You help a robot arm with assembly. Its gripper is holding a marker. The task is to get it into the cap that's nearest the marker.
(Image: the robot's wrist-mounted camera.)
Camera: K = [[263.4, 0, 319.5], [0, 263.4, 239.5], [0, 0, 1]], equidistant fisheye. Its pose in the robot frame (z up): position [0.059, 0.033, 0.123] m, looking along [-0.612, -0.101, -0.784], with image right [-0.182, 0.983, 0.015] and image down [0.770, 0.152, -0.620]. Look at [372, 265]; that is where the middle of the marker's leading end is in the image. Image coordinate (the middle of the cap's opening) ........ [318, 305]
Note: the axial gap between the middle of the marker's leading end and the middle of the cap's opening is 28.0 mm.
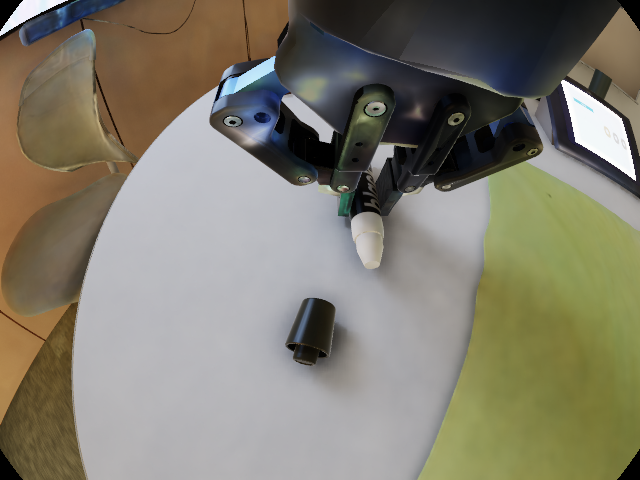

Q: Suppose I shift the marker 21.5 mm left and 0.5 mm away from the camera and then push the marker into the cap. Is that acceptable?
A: Not yet. Swing the marker's rear end 13.1° right and 3.3° away from the camera, pivoting on its leading end. Then make that move, and guide it straight in.

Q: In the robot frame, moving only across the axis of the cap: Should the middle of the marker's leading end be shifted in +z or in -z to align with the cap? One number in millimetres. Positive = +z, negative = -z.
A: -0.7

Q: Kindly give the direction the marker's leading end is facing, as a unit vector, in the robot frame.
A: [0.98, 0.18, -0.05]

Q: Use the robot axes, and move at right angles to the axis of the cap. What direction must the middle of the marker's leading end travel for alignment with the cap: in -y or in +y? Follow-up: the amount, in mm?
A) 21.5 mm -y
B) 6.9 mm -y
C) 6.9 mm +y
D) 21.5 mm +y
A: A

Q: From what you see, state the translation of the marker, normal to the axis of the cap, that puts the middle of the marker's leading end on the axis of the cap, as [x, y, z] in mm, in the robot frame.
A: [-1.0, -21.5, -0.7]

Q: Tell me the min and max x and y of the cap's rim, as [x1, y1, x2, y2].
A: [303, 298, 334, 312]

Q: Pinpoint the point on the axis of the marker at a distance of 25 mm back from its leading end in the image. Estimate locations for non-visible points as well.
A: [367, 226]

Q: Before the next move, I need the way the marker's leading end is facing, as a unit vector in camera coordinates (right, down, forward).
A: [0.00, 0.81, -0.58]

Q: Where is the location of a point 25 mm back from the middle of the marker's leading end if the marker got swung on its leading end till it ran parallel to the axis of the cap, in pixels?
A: [376, 229]

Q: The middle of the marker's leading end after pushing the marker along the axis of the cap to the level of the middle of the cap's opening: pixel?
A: [364, 314]
